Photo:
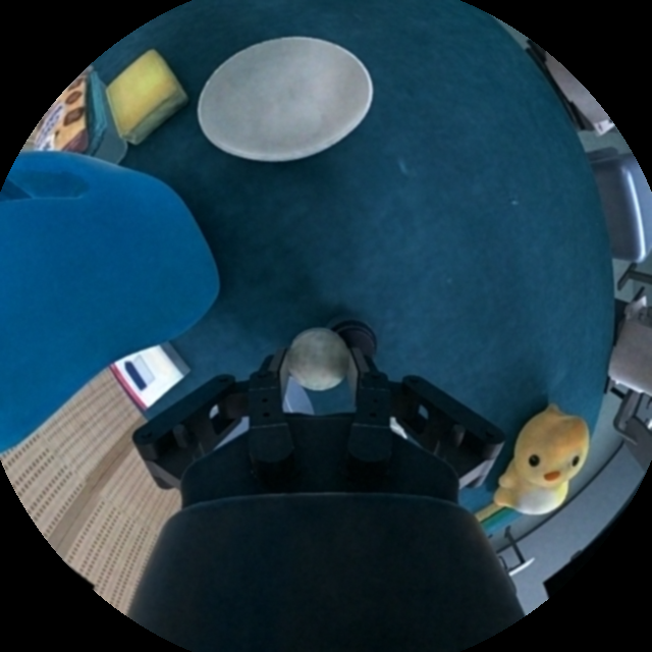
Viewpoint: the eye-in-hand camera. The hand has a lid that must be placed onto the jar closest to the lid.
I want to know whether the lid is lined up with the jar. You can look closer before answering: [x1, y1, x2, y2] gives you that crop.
[210, 250, 420, 460]
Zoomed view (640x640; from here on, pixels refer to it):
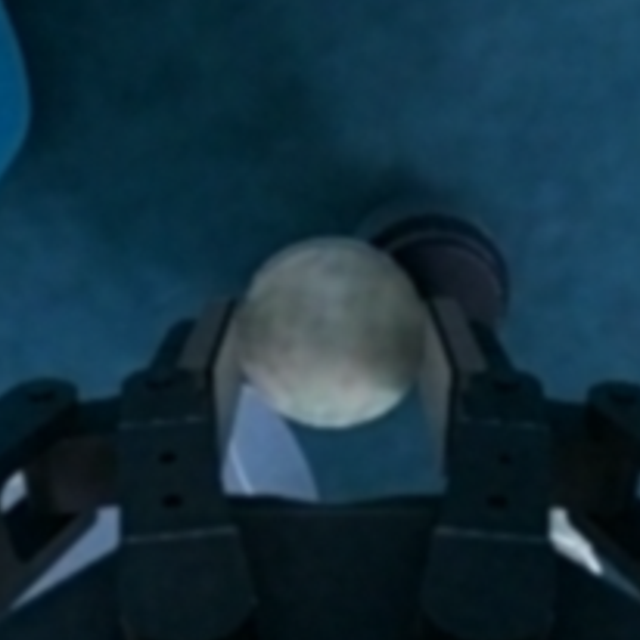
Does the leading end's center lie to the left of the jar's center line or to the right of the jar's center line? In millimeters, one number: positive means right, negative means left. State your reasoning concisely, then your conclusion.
Leading end at [331, 326], jar at [435, 310]
Gap along the axis ≈ 8.0 mm
Pushed straight on, it lands at [331, 312]
Its miss has a component of 102.4 px left
Scale that way ≈ 4.35 px/mm
Offset = 102.4 / 4.35 = 23.5 mm
Answer: -23.5
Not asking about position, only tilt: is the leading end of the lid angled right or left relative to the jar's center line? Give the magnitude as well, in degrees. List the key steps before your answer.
Leading end at [331, 326]
10 mm back along its center line: [331, 339]
If it were straight, that would be at [330, 345]
The difference has a component of 1.7 px right
At about 4.82 px/mm, that's 1.7 / 4.82 = 0.4 mm
Its tail end leans asin(0.4 / 10) = 2° that way, so its leading end points left
Answer: Left, 2°
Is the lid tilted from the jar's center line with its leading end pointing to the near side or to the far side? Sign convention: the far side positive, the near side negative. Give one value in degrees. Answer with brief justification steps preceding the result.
If it were straight, the lid would be seen about 24° from end-on
It's seen about 16° from end-on
Its tail end leans 24 - 16 = 8° to the near side, so its leading end points to the far side
Answer: +8
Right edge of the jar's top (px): [507, 300]
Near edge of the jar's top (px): [427, 240]
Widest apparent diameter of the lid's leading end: 181 px
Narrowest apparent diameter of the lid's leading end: 172 px
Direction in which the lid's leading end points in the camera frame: [-0.03, -0.15, 0.99]
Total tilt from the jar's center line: 8°
